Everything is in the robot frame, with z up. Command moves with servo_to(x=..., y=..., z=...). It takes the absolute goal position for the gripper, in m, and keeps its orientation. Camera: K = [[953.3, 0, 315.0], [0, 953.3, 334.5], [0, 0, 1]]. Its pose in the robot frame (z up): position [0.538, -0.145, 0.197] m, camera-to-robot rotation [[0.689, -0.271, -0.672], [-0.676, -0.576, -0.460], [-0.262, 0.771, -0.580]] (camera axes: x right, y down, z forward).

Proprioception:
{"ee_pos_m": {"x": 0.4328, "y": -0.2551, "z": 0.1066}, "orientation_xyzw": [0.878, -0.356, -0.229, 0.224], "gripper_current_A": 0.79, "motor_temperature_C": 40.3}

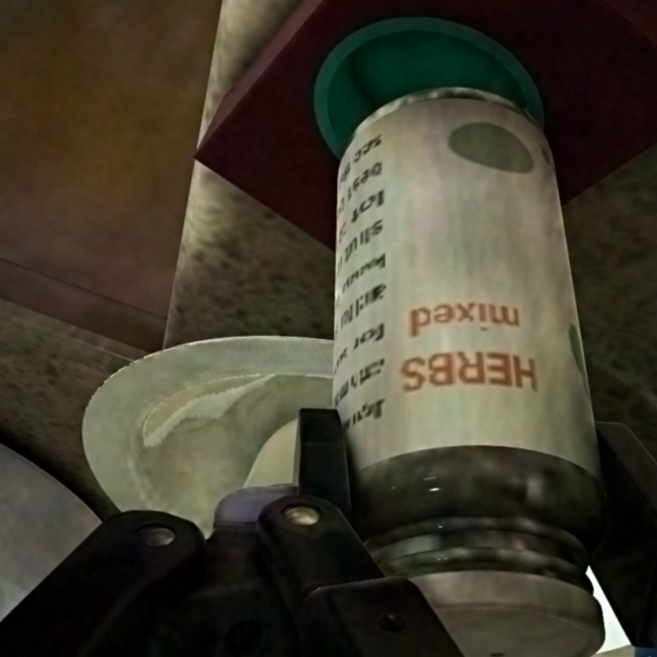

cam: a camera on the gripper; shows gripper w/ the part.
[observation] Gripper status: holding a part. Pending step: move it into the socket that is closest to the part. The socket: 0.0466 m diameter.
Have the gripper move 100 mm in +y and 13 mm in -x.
servo_to(x=0.4198, y=-0.1551, z=0.1066)
